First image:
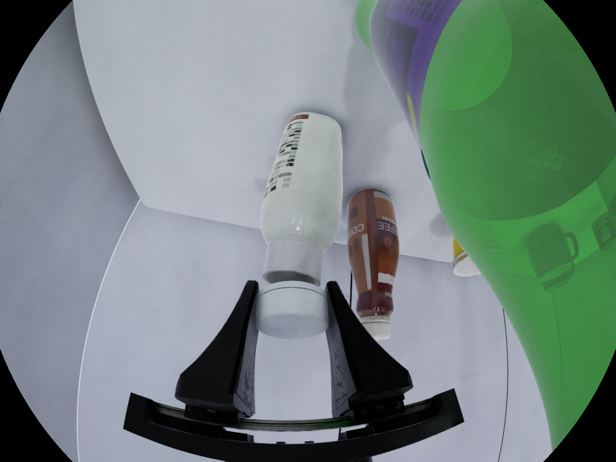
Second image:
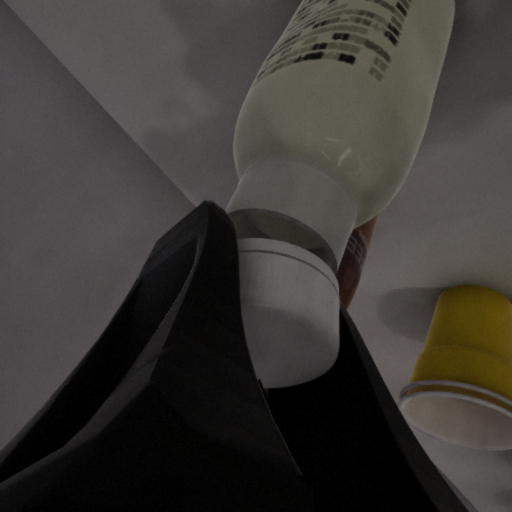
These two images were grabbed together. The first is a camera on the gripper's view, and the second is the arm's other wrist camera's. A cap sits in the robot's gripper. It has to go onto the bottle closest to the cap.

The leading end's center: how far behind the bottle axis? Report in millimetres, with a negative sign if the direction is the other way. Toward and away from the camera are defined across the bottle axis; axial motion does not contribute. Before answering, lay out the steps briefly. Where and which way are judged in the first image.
The first image: leading end at (292, 300), bottle at (291, 281)
The second image: leading end at (260, 291), bottle at (274, 254)
Let g be the gap along the axis, d the offset away from the first image's camera, and s the offset to the right in the first image
s ≈ 1.7 mm
In the first image it looks 10.5 mm out along the axis: 0.95 g + 0.33 d = 10.5
In the second image it looks 0.5 mm across the axis (right is positive): -0.58 d + 0.82 s = 0.5
Solving: g = 10.5 mm, d = 1.5 mm
Answer: 1.5
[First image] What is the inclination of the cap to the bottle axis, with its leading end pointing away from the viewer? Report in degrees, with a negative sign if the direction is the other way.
15
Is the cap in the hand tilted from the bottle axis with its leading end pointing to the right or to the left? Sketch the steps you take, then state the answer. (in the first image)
Leading end at (292, 300)
10 mm back along its center line: (292, 316)
If it were straight, that would be at (289, 317)
The difference has a component of 2.1 px to the right
At about 1.85 px/mm, that's 2.1 / 1.85 = 1.1 mm
Its rear end leans asin(1.1 / 10) = 6° that way, so its leading end points to the left
Answer: Left
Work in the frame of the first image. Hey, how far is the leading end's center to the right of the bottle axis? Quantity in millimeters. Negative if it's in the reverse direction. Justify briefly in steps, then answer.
Leading end at (292, 300), bottle at (291, 281)
Gap along the axis ≈ 10.6 mm
Pushed straight on, it lands at (294, 282)
Its miss has a component of 3.1 px to the right
Scale that way ≈ 1.75 px/mm
Offset = 3.1 / 1.75 = 1.8 mm
Answer: 1.8
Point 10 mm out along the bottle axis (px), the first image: (289, 297)
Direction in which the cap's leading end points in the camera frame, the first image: [-0.04, -0.69, 0.73]
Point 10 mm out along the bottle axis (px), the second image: (261, 284)
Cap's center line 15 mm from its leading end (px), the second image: (255, 342)
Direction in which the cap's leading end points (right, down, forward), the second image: [0.08, -0.75, 0.66]
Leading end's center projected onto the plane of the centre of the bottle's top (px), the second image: (274, 259)
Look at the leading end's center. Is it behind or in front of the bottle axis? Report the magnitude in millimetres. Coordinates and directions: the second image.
Behind, 2.3 mm
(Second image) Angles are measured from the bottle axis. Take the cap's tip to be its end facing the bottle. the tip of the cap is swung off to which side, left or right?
left
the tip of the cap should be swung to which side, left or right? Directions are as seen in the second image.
right
